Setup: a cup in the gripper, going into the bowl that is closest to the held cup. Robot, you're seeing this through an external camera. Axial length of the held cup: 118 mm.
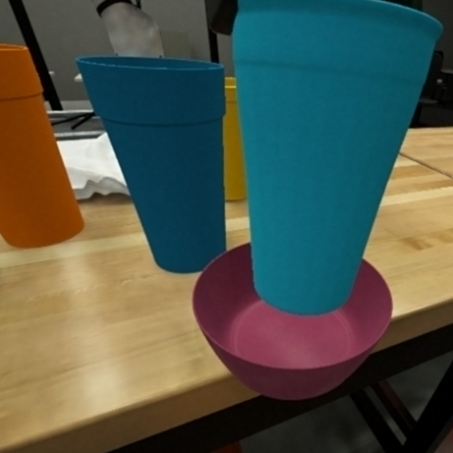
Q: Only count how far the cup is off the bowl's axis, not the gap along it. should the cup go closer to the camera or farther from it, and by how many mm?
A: farther from the camera, 10.3 mm

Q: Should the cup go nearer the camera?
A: No

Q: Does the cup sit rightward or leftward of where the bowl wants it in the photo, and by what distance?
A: Rightward, 4.7 mm

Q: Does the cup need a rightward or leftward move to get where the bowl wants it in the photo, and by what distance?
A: Leftward, 4.7 mm

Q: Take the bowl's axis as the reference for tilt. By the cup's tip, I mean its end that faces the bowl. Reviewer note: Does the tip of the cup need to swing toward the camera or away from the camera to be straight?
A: The tip needs to swing 6° away from the camera.

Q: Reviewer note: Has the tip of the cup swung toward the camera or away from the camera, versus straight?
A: The tip has swung 6° toward the camera.
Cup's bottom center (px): (302, 287)
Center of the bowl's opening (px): (294, 286)
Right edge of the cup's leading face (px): (347, 292)
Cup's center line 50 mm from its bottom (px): (312, 202)
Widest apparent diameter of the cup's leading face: 93 px
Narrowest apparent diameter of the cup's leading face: 52 px
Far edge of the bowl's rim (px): (298, 238)
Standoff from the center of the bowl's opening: 8.1 mm
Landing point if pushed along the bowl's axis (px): (301, 298)
